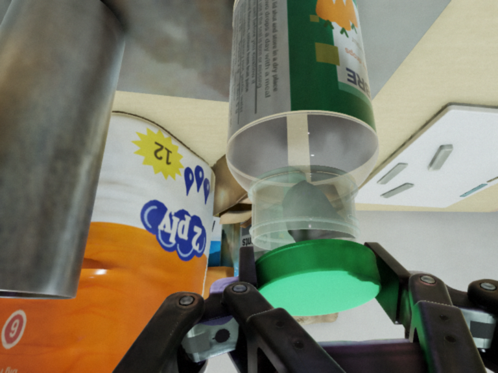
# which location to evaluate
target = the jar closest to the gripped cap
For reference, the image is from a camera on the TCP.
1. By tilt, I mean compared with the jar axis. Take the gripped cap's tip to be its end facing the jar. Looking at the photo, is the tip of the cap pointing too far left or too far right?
It's pointing too far left.
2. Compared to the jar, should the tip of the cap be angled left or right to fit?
Right.
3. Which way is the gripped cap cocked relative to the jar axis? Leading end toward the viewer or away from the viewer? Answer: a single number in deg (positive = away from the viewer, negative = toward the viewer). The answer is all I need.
15
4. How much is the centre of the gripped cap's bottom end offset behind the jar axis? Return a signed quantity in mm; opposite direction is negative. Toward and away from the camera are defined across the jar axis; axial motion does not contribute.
2.9
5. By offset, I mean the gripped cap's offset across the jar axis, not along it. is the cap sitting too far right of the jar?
yes
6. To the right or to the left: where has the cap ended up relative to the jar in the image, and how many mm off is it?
To the right, 3.4 mm
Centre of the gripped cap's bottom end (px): (312, 269)
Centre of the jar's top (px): (303, 242)
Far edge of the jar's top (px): (304, 252)
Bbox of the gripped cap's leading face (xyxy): [251, 238, 375, 291]
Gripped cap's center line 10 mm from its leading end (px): (315, 289)
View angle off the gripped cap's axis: 67°
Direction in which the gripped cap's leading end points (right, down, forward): [-0.04, -0.78, 0.62]
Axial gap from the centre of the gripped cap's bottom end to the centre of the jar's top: 12.5 mm
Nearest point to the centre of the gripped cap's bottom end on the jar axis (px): (305, 268)
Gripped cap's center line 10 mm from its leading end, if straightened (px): (313, 290)
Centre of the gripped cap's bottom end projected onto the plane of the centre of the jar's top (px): (310, 243)
